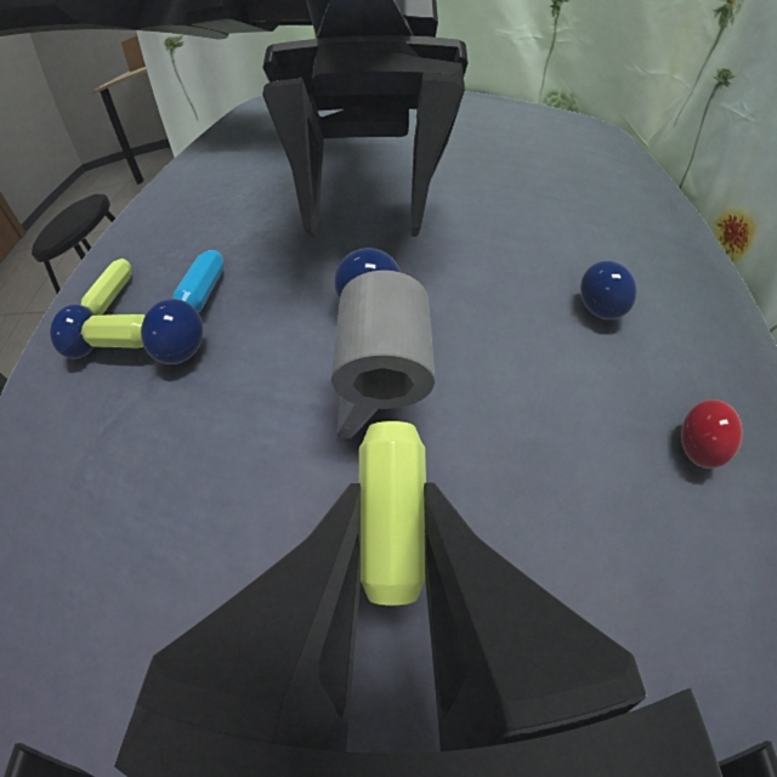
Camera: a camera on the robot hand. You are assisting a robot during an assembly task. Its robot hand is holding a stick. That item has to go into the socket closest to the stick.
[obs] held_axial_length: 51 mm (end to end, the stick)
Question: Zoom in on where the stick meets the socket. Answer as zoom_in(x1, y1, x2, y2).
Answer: zoom_in(230, 310, 600, 680)
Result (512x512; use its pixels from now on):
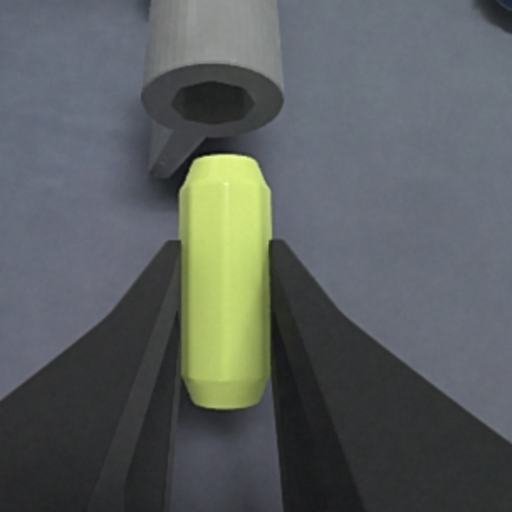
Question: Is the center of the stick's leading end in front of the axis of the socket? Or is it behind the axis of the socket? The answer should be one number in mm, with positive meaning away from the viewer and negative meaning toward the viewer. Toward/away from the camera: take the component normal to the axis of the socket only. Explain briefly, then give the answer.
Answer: Leading end at (224, 161), socket at (212, 104)
Gap along the axis ≈ 16.7 mm
Pushed straight in, it lands at (224, 95)
Its miss has a component of 8.6 px toward the viewer
Scale that way ≈ 2.25 px/mm
Offset = 8.6 / 2.25 = 3.8 mm
=> -3.8
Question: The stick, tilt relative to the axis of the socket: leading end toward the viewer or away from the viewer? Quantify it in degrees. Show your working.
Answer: If it were straight, the stick would be seen about 65° from end-on
It's seen about 77° from end-on
Its rear end leans 77 - 65 = 12° away from the viewer, so its leading end points toward the viewer
=> Toward, 12°
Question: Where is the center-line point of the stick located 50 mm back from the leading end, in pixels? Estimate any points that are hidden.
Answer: (226, 395)
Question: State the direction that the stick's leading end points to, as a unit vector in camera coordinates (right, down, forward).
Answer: [-0.01, -0.95, 0.32]
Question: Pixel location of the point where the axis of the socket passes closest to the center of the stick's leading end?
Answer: (212, 168)
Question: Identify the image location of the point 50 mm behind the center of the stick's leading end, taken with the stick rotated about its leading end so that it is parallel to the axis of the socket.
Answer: (224, 401)
